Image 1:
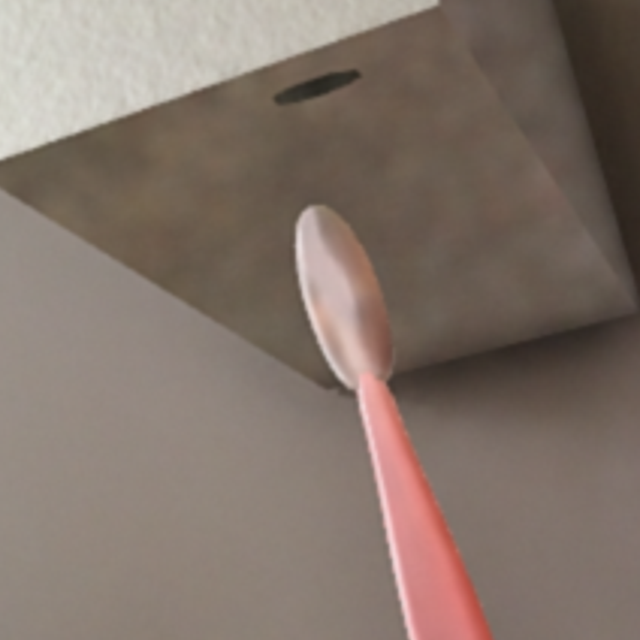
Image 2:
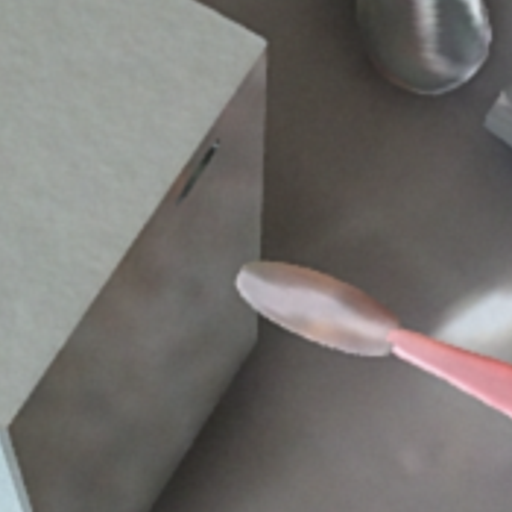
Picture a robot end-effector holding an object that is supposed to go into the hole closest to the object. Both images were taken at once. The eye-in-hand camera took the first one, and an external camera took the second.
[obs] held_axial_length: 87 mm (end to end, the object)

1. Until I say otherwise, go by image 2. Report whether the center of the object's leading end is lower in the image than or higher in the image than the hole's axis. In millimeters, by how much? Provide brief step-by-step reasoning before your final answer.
Leading end at (239, 274), hole at (198, 172)
Gap along the axis ≈ 7.4 mm
Pushed straight in, it lands at (174, 237)
Its miss has a component of 68.6 px down in the image
Scale that way ≈ 10.55 px/mm
Offset = 68.6 / 10.55 = 6.5 mm
=> Lower, 6.5 mm
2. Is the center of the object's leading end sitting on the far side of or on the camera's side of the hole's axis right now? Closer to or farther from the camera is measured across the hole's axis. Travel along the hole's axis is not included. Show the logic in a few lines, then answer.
Image 2: leading end at (239, 274), hole at (198, 172)
Image 1: leading end at (313, 210), hole at (316, 87)
Let g be the gap along the axis, d the offset away from image 2's camera, and s the offset downward in image 2
s ≈ 6.5 mm
In image 2 it looks 8.3 mm out along the axis: 0.98 g + 0.21 d = 8.3
In image 1 it looks -2.2 mm across the axis (right is positive): 0.57 d - 0.82 s = -2.2
Solving: g = 7.3 mm, d = 5.5 mm
=> Far side
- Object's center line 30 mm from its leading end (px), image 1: (424, 551)
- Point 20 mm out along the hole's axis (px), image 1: (358, 311)
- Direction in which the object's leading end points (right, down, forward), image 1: [-0.22, -0.85, 0.49]
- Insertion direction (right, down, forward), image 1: [-0.10, -0.88, 0.46]
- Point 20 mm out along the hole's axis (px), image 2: (380, 274)
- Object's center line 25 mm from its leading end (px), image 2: (478, 374)
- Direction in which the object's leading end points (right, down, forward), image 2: [-0.92, -0.38, 0.01]
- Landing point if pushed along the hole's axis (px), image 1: (300, 135)
